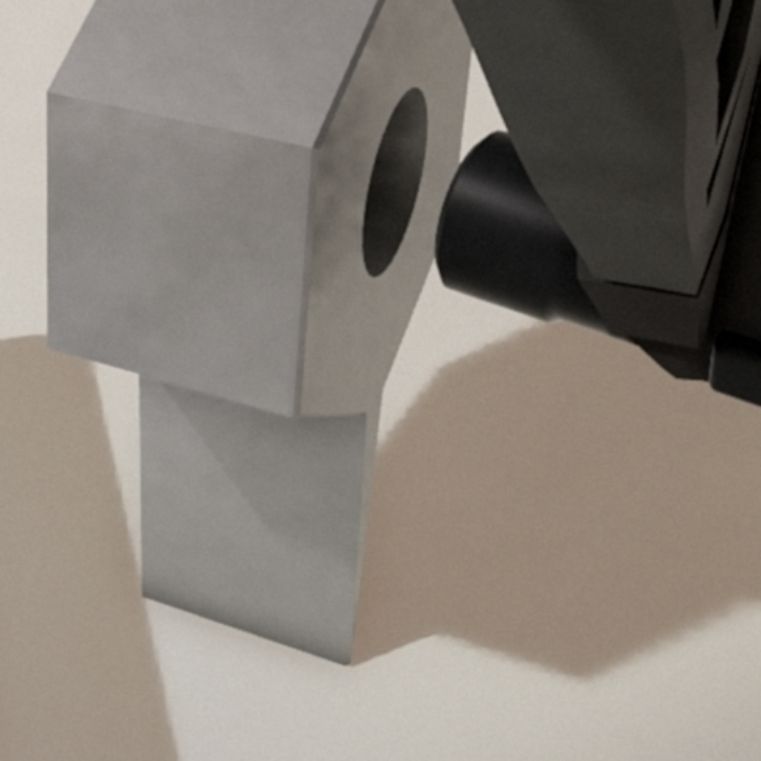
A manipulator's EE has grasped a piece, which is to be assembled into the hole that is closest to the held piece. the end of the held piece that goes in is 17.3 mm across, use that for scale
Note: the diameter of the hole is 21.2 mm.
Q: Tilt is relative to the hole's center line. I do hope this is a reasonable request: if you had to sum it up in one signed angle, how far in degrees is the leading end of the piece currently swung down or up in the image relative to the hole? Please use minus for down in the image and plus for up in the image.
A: +5°

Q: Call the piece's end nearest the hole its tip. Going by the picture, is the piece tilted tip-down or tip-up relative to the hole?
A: tip-up

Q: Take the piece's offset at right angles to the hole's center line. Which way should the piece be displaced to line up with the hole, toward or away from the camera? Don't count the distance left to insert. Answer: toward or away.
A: away

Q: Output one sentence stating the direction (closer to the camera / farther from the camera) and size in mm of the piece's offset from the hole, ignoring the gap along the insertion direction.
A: The piece is 5.0 mm closer to the camera.

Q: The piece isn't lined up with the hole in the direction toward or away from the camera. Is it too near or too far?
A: Too near

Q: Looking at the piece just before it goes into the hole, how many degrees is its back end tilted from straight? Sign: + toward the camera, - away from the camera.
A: +6°

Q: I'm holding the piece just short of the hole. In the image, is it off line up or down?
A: down

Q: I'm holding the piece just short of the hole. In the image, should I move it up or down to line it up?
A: up

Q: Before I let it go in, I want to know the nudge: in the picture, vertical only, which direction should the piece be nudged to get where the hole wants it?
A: Up
